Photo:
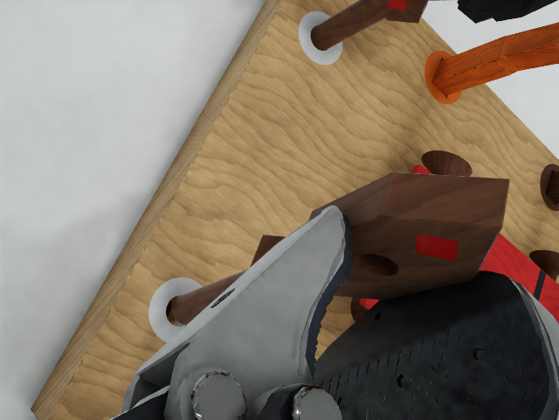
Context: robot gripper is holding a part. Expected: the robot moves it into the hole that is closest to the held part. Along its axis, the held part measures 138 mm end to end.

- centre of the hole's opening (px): (180, 310)
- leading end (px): (183, 311)
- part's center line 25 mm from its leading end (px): (213, 301)
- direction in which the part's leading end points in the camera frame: [-0.52, 0.27, 0.81]
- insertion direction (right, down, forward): [-0.53, 0.08, 0.84]
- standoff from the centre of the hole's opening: 0.18 cm
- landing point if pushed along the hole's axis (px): (181, 310)
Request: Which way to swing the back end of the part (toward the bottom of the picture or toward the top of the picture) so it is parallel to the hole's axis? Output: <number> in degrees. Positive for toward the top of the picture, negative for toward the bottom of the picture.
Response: -10.8
